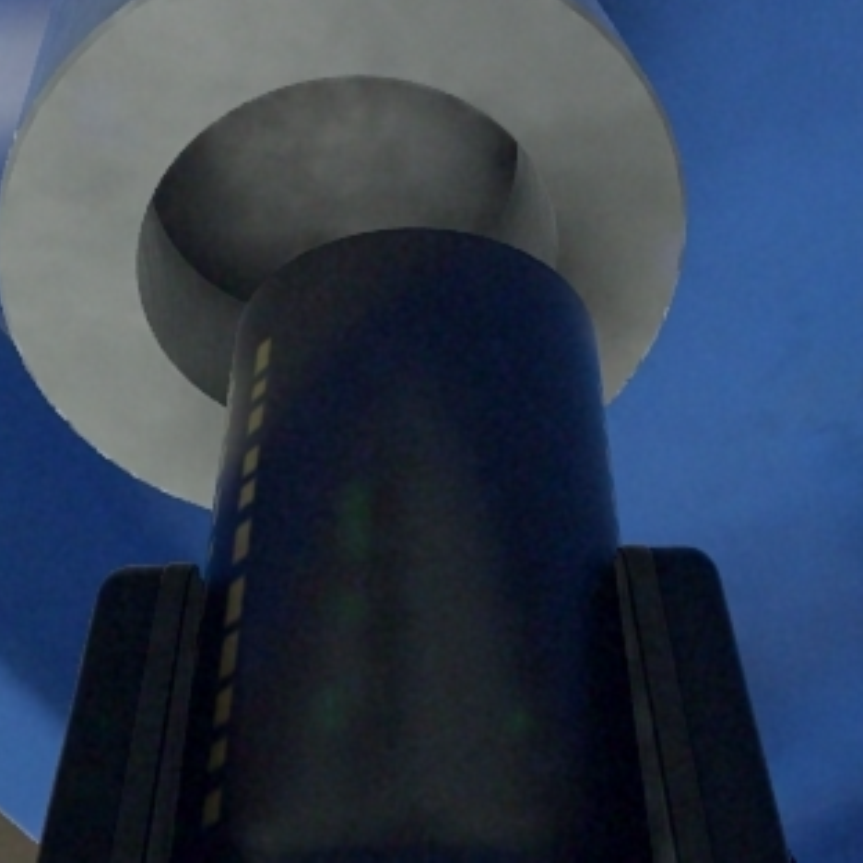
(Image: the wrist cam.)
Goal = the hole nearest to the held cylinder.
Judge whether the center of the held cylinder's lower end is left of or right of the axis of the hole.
right
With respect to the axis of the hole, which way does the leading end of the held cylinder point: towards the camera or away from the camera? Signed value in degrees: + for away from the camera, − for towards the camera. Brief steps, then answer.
If it were straight, the held cylinder would be seen about 36° from end-on
It's seen about 49° from end-on
Its back end leans 49 - 36 = 13° away from the camera, so its leading end points towards the camera
Answer: -13
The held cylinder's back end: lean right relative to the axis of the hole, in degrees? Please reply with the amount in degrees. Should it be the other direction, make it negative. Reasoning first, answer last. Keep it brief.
Leading end at (416, 347)
30 mm back along its center line: (413, 679)
If it were straight, that would be at (471, 613)
The difference has a component of 69.1 px left
At about 14.85 px/mm, that's 69.1 / 14.85 = 4.7 mm
Its back end leans asin(4.7 / 30) = 9° that way, so its leading end points right
Answer: -9
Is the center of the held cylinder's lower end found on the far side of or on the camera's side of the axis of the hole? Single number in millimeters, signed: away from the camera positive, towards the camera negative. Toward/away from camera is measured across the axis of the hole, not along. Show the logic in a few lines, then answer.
Leading end at (416, 347), hole at (350, 268)
Gap along the axis ≈ 4.3 mm
Pushed straight in, it lands at (410, 319)
Its miss has a component of 60.6 px away from the camera
Scale that way ≈ 9.63 px/mm
Offset = 60.6 / 9.63 = 6.3 mm
Answer: 6.3
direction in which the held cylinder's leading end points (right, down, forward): [0.01, -0.68, 0.73]
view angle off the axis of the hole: 33°
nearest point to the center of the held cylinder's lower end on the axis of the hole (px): (354, 296)
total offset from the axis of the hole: 7.6 mm
